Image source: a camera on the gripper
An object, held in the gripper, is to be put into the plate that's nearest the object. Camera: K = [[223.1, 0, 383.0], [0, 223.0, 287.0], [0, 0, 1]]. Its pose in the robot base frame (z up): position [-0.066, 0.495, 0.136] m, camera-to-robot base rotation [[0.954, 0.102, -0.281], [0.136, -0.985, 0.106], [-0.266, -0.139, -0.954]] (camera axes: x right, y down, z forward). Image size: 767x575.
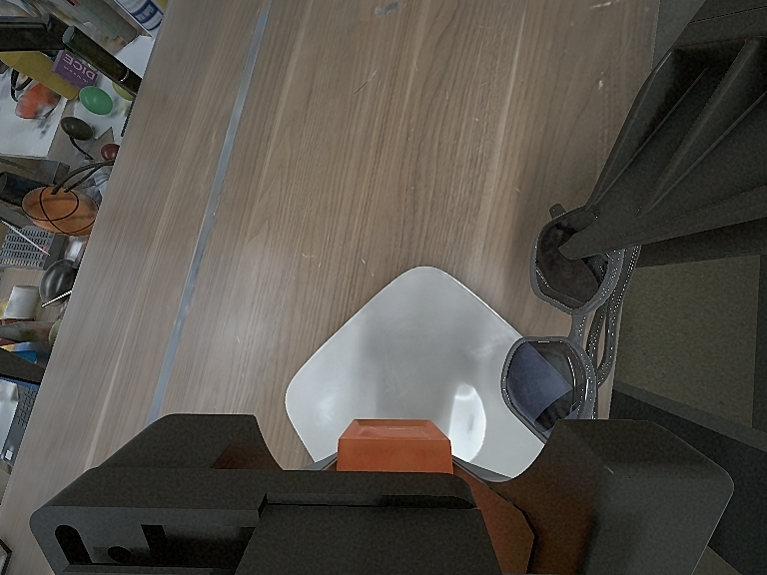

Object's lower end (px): (392, 466)
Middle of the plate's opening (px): (420, 416)
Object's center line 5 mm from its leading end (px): (392, 469)
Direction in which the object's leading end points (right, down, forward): [0.02, 0.37, 0.93]
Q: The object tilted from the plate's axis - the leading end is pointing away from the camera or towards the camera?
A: Away
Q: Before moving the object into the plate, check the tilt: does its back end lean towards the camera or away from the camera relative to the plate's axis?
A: Towards
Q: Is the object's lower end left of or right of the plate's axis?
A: Left
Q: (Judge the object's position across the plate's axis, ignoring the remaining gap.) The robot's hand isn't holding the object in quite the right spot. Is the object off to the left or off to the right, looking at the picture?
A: It's off to the left.
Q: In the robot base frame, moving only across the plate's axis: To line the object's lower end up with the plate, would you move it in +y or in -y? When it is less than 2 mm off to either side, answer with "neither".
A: +y
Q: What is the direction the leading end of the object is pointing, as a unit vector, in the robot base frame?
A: [-0.21, -0.26, -0.94]
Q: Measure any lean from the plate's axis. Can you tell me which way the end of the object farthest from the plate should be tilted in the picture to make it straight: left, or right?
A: Left
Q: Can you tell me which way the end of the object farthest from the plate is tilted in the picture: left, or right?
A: Right
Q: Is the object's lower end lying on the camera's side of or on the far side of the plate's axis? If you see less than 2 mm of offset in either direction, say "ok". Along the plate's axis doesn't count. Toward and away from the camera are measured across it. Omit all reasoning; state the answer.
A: Far side
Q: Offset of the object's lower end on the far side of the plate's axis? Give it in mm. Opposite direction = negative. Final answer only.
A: 17.8
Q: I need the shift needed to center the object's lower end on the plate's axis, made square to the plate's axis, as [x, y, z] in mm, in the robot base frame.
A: [11.8, 15.9, 0.0]
